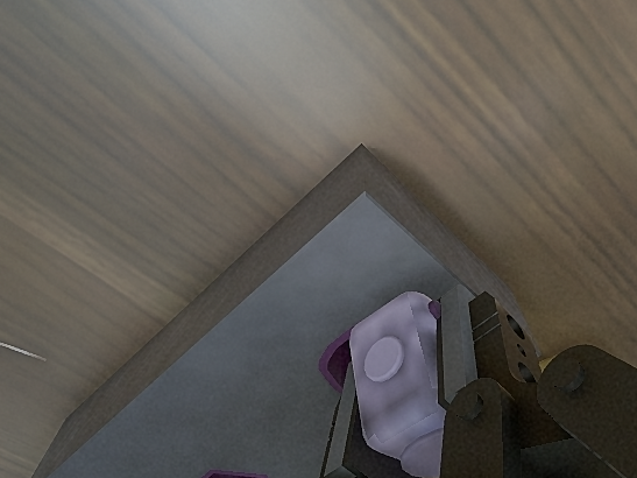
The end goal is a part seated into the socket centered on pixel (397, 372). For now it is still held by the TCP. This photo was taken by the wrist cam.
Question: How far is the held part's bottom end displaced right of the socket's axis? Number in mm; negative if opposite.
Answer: 7.0

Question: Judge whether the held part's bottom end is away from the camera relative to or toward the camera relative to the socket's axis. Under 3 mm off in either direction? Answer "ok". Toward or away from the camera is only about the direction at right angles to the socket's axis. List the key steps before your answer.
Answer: Leading end at (416, 328), socket at (397, 372)
Gap along the axis ≈ 13.6 mm
Pushed straight in, it lands at (411, 298)
Its miss has a component of 71.0 px toward the camera
Scale that way ≈ 2.73 px/mm
Offset = 71.0 / 2.73 = 26.0 mm
So: toward

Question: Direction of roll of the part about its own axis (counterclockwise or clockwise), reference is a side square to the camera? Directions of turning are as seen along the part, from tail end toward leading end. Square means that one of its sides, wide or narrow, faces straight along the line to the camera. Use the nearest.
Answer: counterclockwise

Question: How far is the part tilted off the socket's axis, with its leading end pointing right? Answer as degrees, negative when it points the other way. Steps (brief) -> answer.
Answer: Leading end at (416, 328)
20 mm back along its center line: (433, 397)
If it were straight, that would be at (427, 384)
The difference has a component of 4.9 px right
At about 4.44 px/mm, that's 4.9 / 4.44 = 1.1 mm
Its tail end leans asin(1.1 / 20) = 3° that way, so its leading end points left
So: -3

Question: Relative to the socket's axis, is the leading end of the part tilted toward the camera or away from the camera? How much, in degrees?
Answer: toward, 13°

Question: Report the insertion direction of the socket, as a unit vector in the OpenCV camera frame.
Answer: [-0.14, -0.47, 0.87]

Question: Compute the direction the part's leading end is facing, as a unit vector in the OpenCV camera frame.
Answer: [-0.21, -0.65, 0.73]

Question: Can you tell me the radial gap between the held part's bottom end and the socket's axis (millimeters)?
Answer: 26.9 mm
